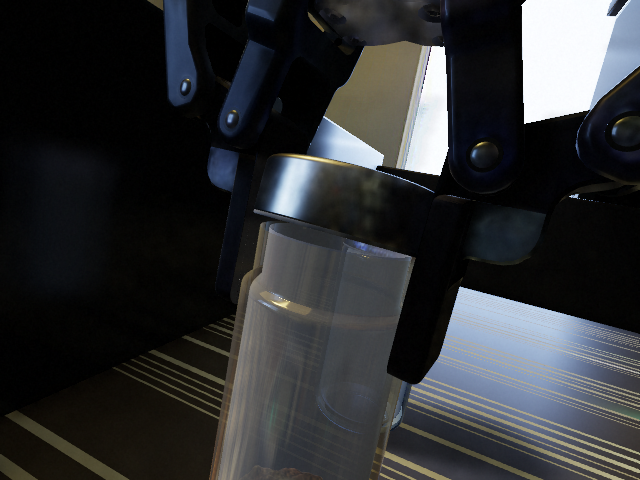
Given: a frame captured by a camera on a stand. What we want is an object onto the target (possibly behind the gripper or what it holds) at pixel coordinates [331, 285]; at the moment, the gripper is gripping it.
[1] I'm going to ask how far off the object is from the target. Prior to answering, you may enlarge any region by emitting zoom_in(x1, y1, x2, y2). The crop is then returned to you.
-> zoom_in(140, 90, 460, 410)
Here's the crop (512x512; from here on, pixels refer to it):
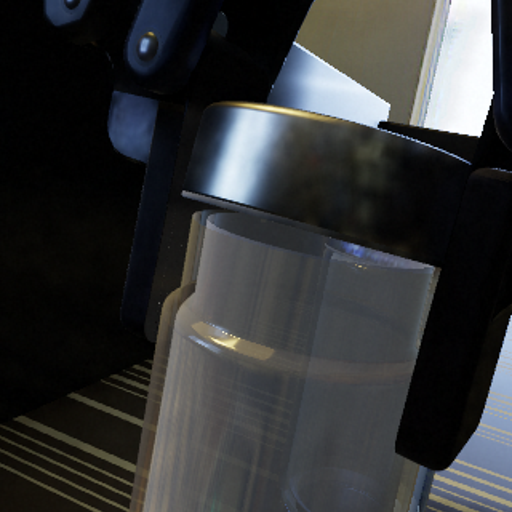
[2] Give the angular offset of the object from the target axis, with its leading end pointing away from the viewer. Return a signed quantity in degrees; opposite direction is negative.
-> -8
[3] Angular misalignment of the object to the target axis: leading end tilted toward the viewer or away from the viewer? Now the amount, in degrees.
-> 8° toward
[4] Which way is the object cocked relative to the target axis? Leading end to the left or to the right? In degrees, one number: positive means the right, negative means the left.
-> -4
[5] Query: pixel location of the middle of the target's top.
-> (305, 312)
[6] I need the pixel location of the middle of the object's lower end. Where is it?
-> (324, 235)
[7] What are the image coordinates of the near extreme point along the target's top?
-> (296, 357)
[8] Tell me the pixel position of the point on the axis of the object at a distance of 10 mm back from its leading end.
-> (342, 172)
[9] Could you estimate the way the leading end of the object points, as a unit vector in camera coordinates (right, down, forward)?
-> [-0.27, 0.96, 0.02]
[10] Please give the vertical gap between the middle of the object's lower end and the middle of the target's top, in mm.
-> 12.2
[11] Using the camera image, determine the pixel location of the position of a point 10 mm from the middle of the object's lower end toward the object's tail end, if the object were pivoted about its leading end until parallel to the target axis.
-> (337, 170)
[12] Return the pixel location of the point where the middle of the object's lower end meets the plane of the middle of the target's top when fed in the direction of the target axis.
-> (308, 312)
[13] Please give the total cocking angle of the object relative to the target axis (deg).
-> 9
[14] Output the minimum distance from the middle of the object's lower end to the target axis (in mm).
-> 0.5
